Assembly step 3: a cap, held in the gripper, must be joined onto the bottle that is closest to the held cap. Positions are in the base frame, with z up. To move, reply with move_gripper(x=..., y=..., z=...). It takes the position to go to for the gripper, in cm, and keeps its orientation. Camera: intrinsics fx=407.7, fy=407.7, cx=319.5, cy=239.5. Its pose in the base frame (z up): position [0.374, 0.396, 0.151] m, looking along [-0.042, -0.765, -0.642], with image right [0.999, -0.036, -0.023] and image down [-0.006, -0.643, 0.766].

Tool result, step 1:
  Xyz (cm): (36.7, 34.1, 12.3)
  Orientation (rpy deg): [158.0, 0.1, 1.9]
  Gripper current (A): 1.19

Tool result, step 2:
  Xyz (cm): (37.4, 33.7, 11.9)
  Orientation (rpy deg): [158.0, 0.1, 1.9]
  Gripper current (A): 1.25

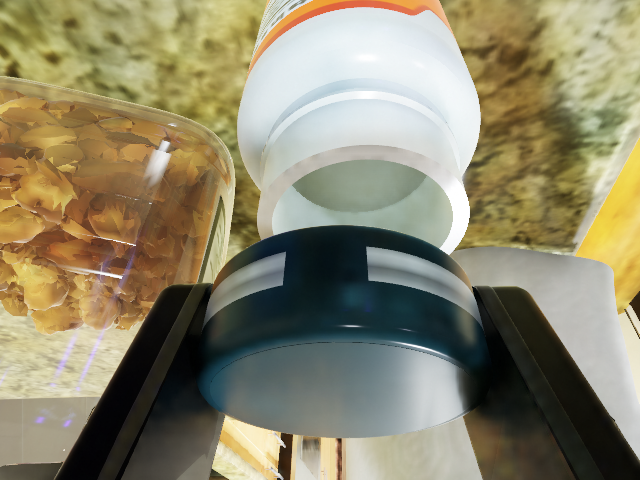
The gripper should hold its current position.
move_gripper(x=37.4, y=33.7, z=11.9)
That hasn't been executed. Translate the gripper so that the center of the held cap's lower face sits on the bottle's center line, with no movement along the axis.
move_gripper(x=37.8, y=33.8, z=11.9)
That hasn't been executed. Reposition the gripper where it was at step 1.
move_gripper(x=36.7, y=34.1, z=12.3)
